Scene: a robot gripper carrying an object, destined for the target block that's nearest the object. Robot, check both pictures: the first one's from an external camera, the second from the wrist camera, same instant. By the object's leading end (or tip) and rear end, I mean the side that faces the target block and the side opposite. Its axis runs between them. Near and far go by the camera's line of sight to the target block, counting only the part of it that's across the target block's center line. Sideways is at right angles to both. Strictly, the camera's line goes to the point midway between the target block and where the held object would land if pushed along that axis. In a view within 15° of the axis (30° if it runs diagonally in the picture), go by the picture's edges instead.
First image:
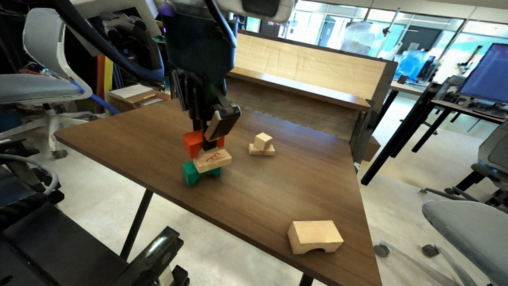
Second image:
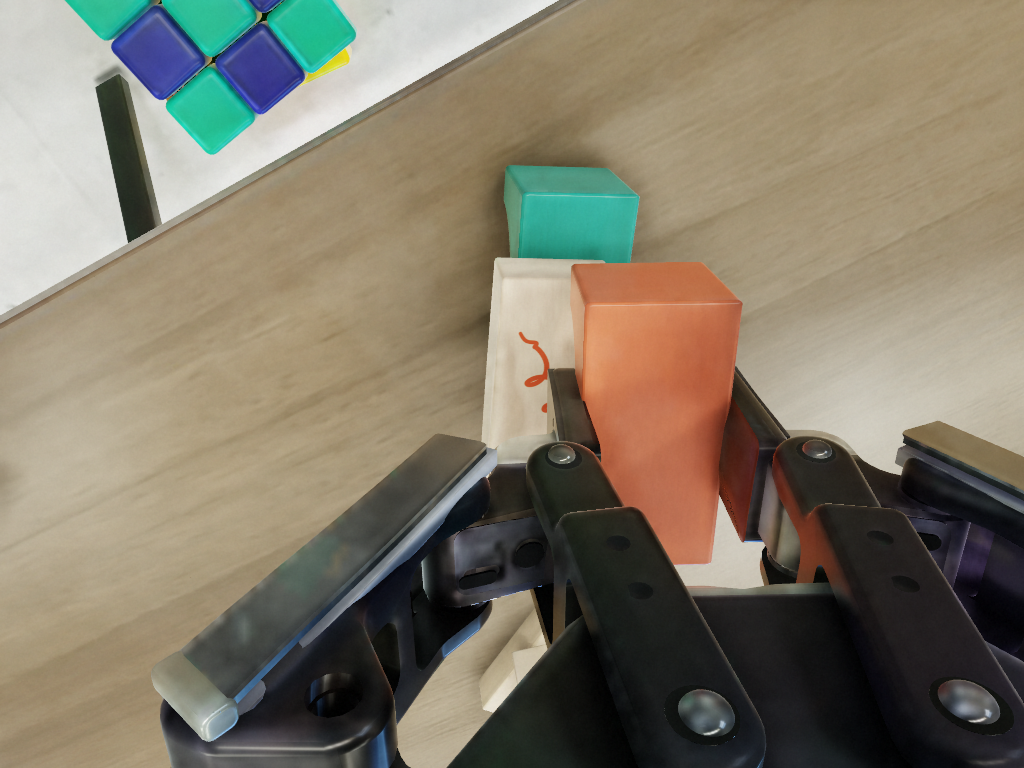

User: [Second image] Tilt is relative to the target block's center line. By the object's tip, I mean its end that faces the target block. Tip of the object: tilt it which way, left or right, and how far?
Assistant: 4° to the left
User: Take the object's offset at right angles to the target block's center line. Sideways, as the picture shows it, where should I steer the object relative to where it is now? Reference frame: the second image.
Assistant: Further left
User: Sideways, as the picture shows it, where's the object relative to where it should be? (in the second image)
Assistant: Too far right
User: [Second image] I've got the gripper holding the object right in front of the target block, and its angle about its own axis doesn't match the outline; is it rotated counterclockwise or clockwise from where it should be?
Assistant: It's rotated 4° counterclockwise from where it should be.
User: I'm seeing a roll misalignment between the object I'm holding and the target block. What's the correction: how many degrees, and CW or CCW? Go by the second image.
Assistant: 4° CW
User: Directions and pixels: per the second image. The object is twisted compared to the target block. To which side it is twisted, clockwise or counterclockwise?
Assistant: Counterclockwise
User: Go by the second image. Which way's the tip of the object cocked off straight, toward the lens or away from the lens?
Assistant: Away
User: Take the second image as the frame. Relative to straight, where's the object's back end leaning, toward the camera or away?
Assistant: It's leaning toward the camera.
